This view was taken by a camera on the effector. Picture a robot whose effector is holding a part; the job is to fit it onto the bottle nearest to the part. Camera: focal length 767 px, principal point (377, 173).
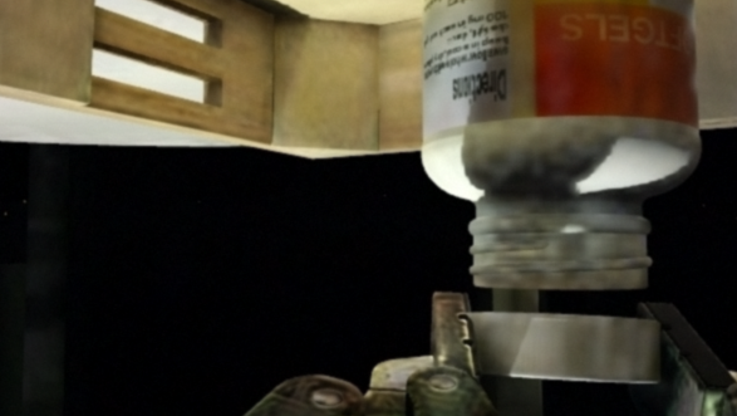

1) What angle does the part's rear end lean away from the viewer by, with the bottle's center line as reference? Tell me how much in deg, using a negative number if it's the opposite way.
-6.3
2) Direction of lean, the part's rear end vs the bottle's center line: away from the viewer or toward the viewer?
Toward
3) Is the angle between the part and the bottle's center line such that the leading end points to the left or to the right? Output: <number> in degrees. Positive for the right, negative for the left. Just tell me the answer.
1.2
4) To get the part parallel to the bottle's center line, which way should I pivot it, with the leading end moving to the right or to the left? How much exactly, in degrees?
1.2 degrees left
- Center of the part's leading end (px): (556, 318)
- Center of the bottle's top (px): (558, 286)
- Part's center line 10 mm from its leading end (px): (556, 368)
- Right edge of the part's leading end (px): (660, 322)
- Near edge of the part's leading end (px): (556, 313)
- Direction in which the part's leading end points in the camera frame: [0.05, -0.98, 0.21]
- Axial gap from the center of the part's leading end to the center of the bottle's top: 6.4 mm
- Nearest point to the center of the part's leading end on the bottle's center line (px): (559, 318)
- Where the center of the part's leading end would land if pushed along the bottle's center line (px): (556, 286)
